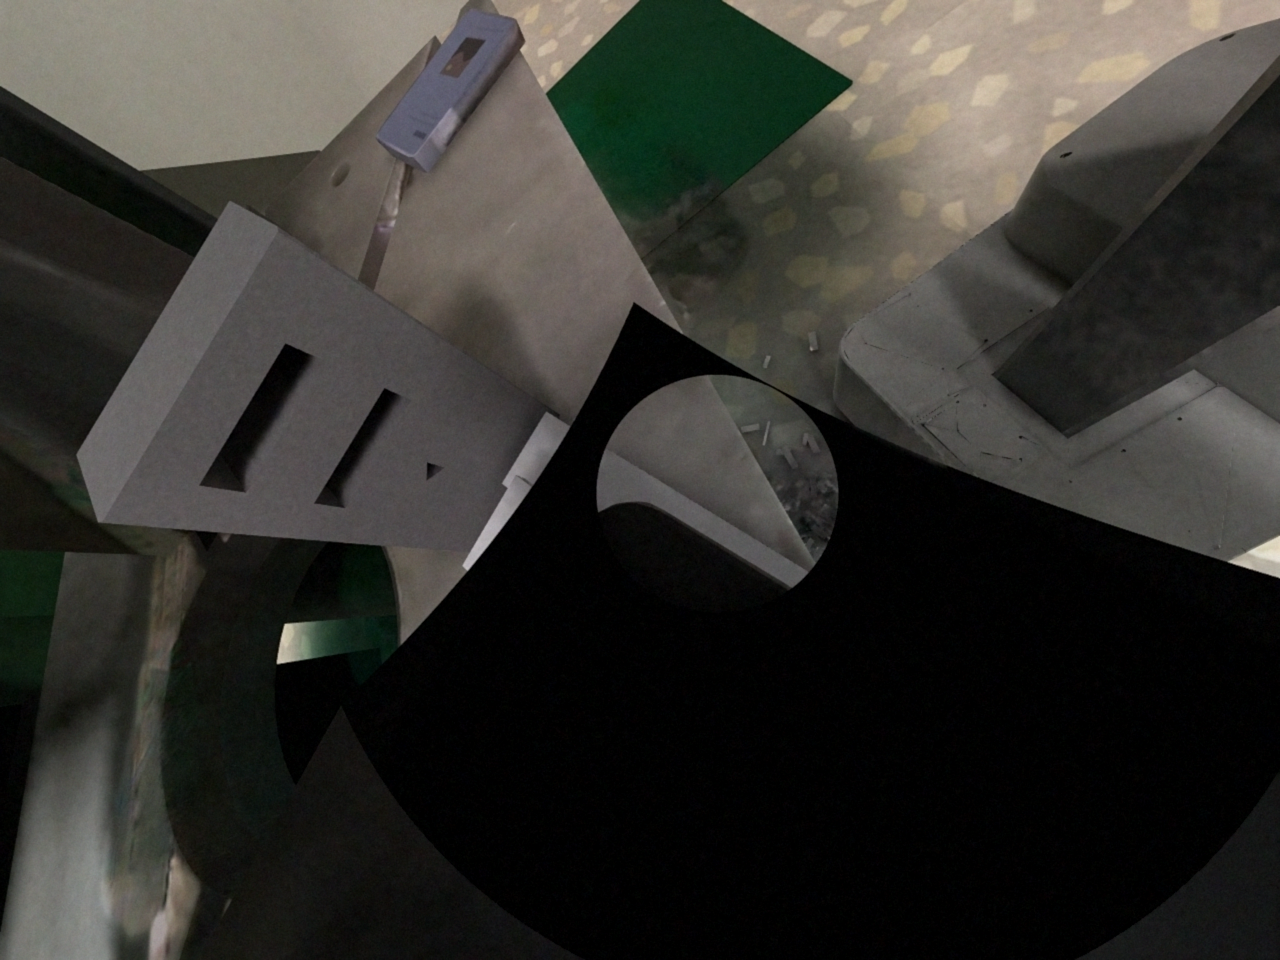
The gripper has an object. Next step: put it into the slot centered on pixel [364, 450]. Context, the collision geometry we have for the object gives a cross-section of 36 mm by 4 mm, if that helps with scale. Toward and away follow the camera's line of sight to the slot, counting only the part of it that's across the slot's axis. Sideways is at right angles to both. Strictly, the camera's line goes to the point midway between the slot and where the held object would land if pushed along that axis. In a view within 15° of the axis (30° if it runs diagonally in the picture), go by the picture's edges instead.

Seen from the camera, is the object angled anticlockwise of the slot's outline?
Yes
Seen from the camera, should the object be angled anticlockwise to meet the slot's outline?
No
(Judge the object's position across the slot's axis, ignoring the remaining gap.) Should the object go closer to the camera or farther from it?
Closer
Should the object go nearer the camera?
Yes
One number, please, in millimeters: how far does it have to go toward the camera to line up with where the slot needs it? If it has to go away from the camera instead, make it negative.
+27.0 mm
